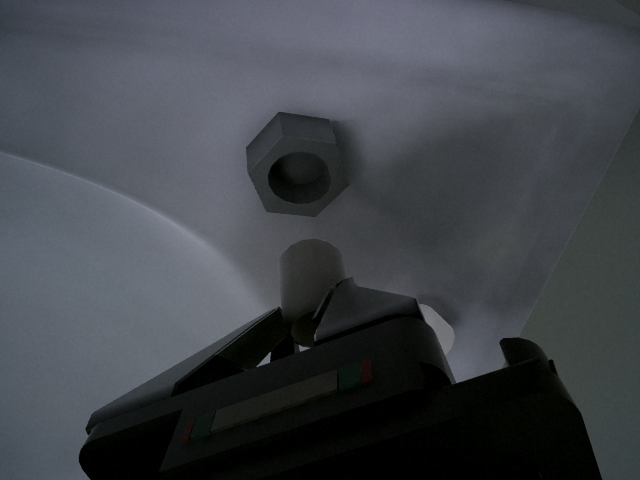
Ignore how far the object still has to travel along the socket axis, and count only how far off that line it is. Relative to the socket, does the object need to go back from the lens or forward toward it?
Forward toward the lens, 12.2 mm.
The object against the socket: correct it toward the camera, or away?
toward the camera
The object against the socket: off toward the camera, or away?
away
